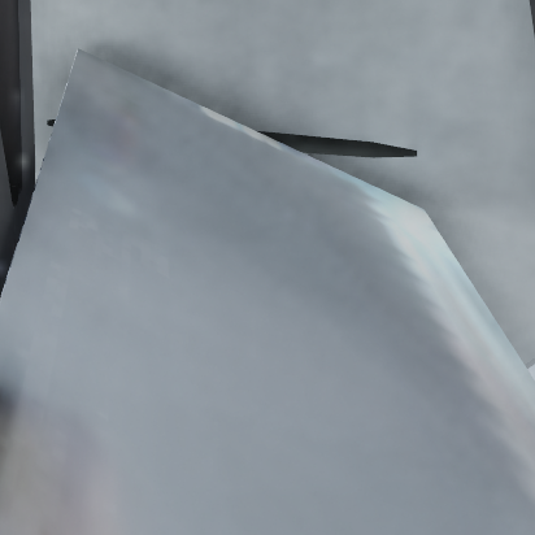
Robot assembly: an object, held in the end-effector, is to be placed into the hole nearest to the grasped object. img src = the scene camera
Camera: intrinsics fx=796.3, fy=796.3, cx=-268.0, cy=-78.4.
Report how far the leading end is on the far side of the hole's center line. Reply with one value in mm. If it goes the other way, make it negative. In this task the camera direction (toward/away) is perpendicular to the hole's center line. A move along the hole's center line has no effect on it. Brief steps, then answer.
Leading end at [237, 124], hole at [214, 136]
Gap along the axis ≈ 3.1 mm
Pushed straight in, it lands at [235, 116]
Its miss has a component of 19.6 px closer to the camera
Scale that way ≈ 6.34 px/mm
Offset = 19.6 / 6.34 = 3.1 mm
Answer: -3.1
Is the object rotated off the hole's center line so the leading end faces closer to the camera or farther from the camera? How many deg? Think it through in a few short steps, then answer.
Leading end at [237, 124]
50 mm back along its center line: [283, 314]
If it were straight, that would be at [278, 315]
The difference has a component of 1.9 px closer to the camera
At about 10.15 px/mm, that's 1.9 / 10.15 = 0.2 mm
Its tail end leans asin(0.2 / 50) = 0° that way
Answer: 0°
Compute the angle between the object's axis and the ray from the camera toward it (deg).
21
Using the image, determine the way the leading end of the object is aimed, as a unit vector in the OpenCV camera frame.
[0.46, -0.14, 0.87]
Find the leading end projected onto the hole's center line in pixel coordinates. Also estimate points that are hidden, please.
[215, 144]
